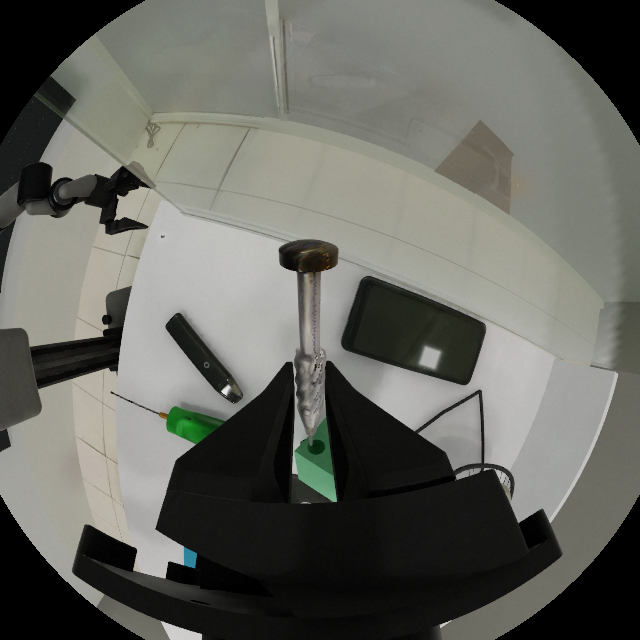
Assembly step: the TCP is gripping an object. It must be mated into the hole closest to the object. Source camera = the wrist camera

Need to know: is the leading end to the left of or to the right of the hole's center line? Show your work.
Leading end at (311,444), hole at (316,446)
Gap along the axis ≈ 12.1 mm
Pushed straight in, it lands at (311,452)
Its miss has a component of 5.0 px to the left
Scale that way ≈ 1.44 px/mm
Offset = 5.0 / 1.44 = 3.5 mm
Answer: Left

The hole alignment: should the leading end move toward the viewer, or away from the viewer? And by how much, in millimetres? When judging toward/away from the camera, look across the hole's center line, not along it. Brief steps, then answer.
Leading end at (311,444), hole at (316,446)
Gap along the axis ≈ 12.1 mm
Pushed straight in, it lands at (311,452)
Its miss has a component of 5.6 px toward the viewer
Scale that way ≈ 1.21 px/mm
Offset = 5.6 / 1.21 = 4.6 mm
Answer: 4.6 mm away

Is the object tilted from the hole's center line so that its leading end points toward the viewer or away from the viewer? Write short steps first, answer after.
If it were straight, the object would be seen about 30° from end-on
It's seen about 26° from end-on
Its tail end leans 30 - 26 = 4° toward the viewer, so its leading end points away from the viewer
Answer: Away
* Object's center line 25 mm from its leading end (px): (310,425)
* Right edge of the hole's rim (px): (325,446)
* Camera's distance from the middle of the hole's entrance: 18.3 cm
